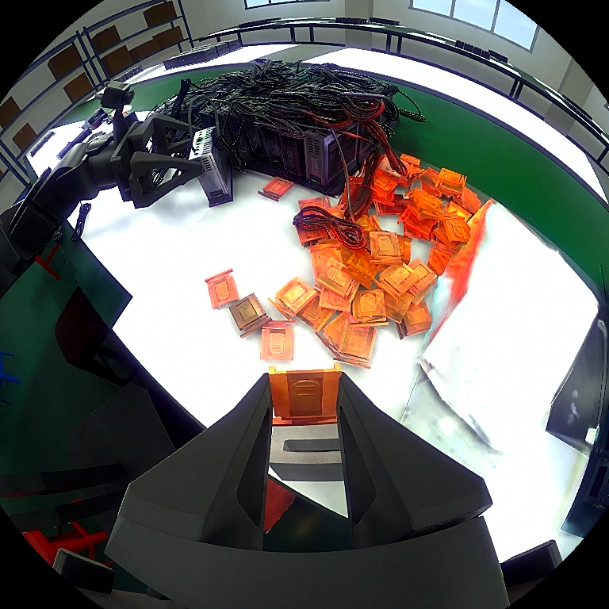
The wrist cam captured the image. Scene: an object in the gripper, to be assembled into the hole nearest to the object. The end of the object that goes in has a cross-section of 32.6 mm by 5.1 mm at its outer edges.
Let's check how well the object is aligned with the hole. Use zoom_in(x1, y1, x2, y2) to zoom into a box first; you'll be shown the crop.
zoom_in(240, 360, 380, 500)
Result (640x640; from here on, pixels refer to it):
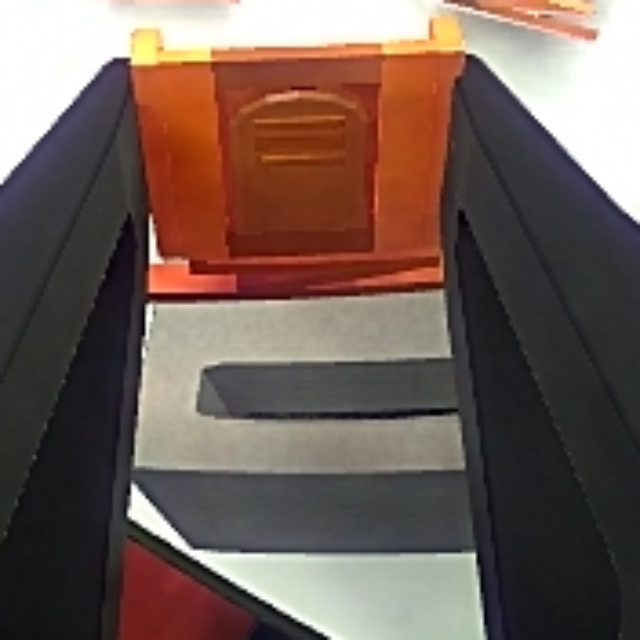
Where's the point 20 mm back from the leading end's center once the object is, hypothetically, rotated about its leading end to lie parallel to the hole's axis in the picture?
[258, 177]
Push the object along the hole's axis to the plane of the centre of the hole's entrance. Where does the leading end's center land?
[340, 379]
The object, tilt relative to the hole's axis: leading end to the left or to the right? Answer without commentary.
left
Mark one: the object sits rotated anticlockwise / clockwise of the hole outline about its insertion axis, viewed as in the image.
anticlockwise
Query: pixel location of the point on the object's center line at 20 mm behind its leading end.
[298, 164]
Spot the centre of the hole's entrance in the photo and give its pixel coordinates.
[340, 390]
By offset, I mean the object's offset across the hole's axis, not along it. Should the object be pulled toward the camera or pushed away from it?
pulled
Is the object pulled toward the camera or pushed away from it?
pushed
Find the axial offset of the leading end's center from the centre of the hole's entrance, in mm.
23.5
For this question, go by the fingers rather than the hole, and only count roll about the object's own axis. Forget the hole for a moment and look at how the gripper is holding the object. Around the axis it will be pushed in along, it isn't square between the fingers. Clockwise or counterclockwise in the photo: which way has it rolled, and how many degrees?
counterclockwise, 2 degrees
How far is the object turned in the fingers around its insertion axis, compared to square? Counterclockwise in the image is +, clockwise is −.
2°
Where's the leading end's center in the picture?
[301, 284]
